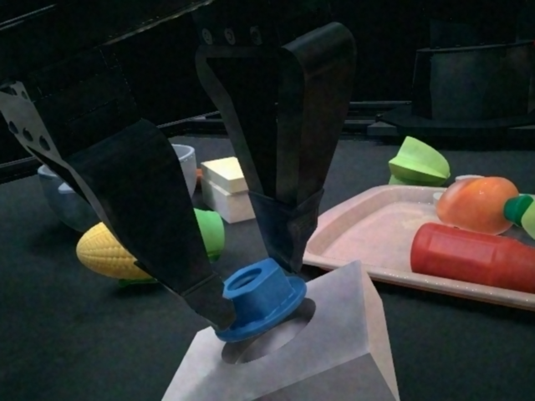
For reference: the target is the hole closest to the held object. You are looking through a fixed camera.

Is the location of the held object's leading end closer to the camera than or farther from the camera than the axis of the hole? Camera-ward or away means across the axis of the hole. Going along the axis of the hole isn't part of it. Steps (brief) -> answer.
Leading end at [262, 310], hole at [268, 328]
Gap along the axis ≈ 5.2 mm
Pushed straight in, it lands at [269, 323]
Its miss has a component of 3.9 px farther from the camera
Scale that way ≈ 1.1 px/mm
Offset = 3.9 / 1.1 = 3.5 mm
=> Farther
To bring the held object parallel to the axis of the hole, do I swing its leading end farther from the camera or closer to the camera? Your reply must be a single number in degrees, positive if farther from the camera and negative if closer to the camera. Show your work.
If it were straight, the held object would be seen about 71° from end-on
It's seen about 70° from end-on
Its back end leans 71 - 70 = 1° closer to the camera, so its leading end points farther from the camera
=> -1
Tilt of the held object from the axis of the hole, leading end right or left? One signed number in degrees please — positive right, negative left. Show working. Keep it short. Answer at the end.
Leading end at [262, 310]
10 mm back along its center line: [247, 285]
If it were straight, that would be at [247, 285]
The difference has a component of 0.2 px right
At about 3.03 px/mm, that's 0.2 / 3.03 = 0.1 mm
Its back end leans asin(0.1 / 10) = 1° that way, so its leading end points left
=> -1
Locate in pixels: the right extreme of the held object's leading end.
[305, 284]
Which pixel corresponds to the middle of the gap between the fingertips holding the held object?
[260, 298]
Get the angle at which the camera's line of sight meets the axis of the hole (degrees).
69 deg
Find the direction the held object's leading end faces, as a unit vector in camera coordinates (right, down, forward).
[0.47, 0.86, 0.18]
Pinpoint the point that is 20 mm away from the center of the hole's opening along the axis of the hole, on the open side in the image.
[238, 278]
